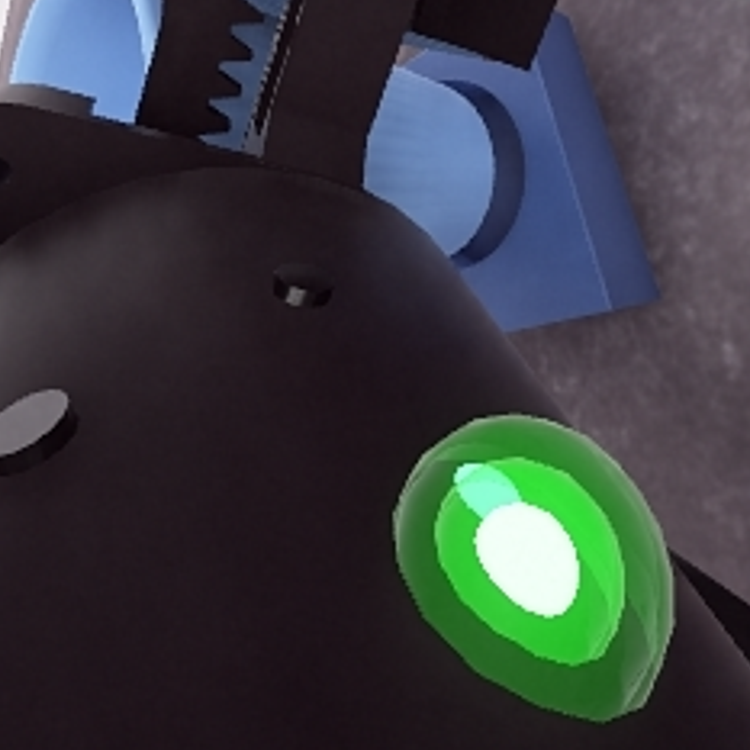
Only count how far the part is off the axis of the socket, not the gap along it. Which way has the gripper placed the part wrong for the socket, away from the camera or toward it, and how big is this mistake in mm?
Toward the camera, 5 mm.

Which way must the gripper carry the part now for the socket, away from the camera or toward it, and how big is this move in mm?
Away from the camera, 5 mm.

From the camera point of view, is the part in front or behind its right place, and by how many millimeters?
In front, 5 mm
